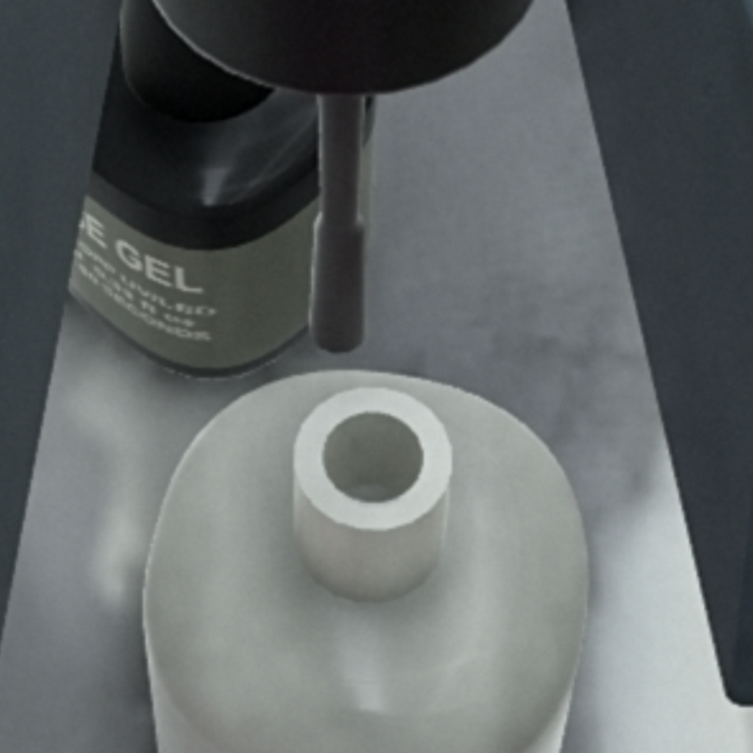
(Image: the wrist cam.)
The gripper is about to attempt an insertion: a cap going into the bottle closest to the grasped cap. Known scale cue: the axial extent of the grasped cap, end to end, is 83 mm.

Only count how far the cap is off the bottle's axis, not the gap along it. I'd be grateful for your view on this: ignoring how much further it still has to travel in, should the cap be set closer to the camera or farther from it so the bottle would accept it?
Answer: closer
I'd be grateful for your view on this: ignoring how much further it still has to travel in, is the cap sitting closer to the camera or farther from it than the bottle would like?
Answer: farther
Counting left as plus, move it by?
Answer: -2.7 mm
